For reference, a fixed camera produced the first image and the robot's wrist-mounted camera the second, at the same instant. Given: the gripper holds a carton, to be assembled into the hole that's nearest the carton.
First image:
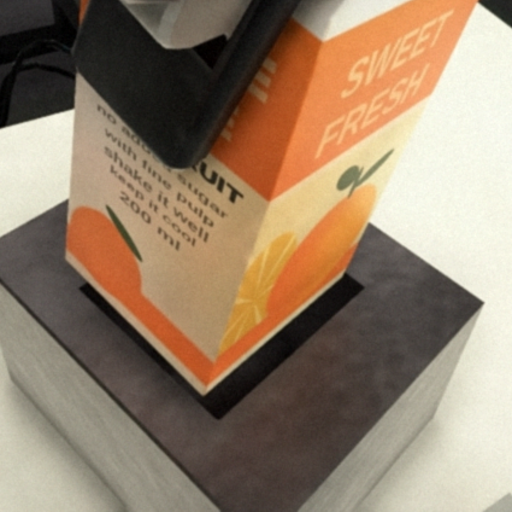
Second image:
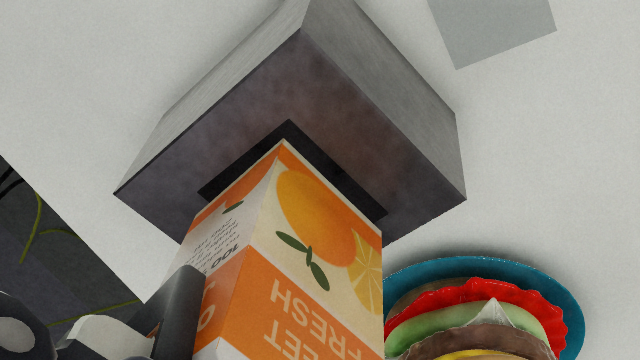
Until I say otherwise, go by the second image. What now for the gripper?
Swing the carton's tail end 8° farther from the camera, pivoting on its leading end. Move the carton 3.1 mm closer to the camera. Then push it straight in.

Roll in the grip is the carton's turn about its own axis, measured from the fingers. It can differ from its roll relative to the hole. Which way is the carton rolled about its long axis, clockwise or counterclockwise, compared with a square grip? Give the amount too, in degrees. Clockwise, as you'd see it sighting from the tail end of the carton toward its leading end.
3° clockwise
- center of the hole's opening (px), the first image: (225, 287)
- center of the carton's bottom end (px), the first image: (210, 268)
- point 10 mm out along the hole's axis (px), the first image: (227, 255)
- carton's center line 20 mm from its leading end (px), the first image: (228, 198)
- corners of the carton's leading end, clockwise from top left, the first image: (64, 258), (216, 170), (342, 277), (202, 397)
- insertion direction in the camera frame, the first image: [-0.11, 0.73, 0.67]
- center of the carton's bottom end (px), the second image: (287, 223)
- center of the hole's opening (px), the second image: (291, 202)
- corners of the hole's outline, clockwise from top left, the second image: (195, 191), (288, 118), (389, 213), (294, 271)
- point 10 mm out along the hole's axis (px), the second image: (286, 225)
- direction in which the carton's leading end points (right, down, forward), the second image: [0.09, -0.48, 0.87]
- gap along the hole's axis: 5.7 mm
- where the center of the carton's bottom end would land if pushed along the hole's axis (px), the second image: (290, 210)
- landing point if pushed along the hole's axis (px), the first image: (209, 286)

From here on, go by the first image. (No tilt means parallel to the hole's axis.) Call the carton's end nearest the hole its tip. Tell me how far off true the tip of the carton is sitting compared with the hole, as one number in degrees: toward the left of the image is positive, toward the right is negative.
8°

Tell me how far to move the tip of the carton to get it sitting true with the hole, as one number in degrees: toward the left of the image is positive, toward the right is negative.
-8°
